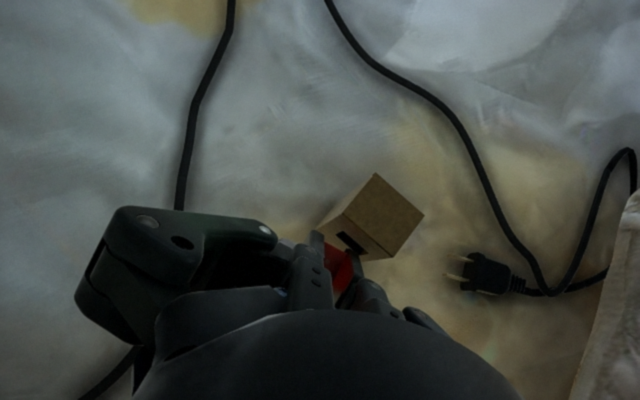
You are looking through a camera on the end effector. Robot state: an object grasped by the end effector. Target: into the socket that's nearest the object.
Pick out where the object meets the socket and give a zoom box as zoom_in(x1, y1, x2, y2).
zoom_in(280, 180, 390, 290)
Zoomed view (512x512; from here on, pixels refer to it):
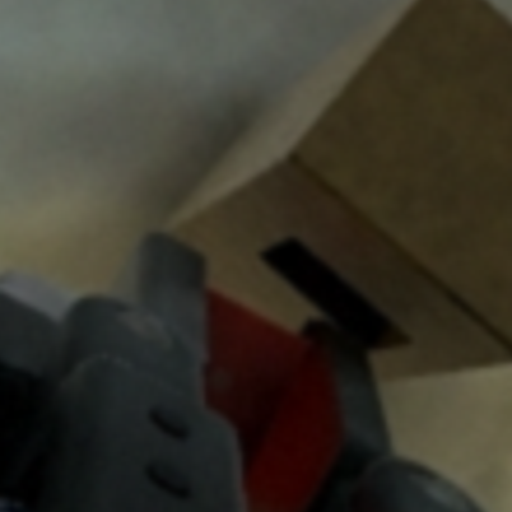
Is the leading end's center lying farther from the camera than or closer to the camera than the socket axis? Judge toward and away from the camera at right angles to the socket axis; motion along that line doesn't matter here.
Closer
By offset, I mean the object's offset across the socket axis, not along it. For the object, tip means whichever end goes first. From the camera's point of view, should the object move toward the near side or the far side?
Toward the far side.
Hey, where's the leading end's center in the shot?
(237, 317)
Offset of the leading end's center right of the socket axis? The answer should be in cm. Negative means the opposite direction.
-0.6
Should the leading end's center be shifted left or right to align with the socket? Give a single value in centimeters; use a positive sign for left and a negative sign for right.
-0.6
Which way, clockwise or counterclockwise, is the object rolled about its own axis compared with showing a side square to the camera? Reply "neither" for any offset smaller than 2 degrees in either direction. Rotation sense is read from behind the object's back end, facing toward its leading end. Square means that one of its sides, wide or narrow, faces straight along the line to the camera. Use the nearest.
Clockwise
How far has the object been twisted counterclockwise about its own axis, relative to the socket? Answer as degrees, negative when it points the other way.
1
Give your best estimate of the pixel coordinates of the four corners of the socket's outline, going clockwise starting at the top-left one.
(255, 253), (293, 235), (416, 343), (368, 352)
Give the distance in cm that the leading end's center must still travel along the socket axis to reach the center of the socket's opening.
1.0 cm
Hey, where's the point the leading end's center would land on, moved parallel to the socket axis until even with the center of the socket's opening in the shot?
(294, 247)
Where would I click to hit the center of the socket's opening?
(332, 296)
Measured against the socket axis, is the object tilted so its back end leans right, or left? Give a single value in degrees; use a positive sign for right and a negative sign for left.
12
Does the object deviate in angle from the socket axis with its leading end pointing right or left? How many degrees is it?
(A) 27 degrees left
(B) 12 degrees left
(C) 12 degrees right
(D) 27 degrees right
B
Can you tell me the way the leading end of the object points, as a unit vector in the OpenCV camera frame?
[0.45, -0.84, 0.30]
